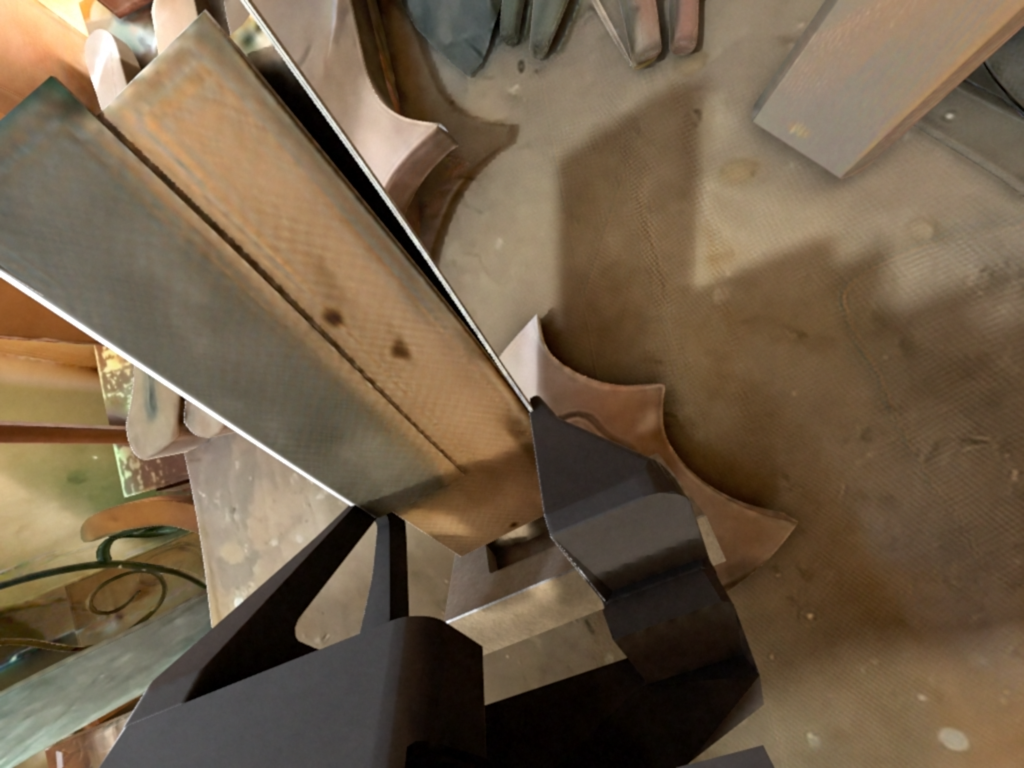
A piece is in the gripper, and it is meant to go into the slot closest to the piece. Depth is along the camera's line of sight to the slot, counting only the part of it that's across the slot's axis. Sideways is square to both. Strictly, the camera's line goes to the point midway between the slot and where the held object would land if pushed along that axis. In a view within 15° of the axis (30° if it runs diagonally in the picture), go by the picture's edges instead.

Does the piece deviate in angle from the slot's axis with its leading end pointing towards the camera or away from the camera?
Away

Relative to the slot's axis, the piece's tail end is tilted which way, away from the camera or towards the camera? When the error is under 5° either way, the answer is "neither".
Towards

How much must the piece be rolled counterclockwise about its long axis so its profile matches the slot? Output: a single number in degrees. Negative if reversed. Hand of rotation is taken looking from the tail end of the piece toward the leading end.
-1
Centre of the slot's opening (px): [547, 530]
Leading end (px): [516, 510]
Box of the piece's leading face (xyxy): [455, 465, 588, 557]
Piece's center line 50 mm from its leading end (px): [448, 445]
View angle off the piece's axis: 41°
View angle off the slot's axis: 49°
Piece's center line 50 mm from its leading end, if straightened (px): [453, 422]
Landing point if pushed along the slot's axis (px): [536, 539]
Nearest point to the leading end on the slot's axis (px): [526, 501]
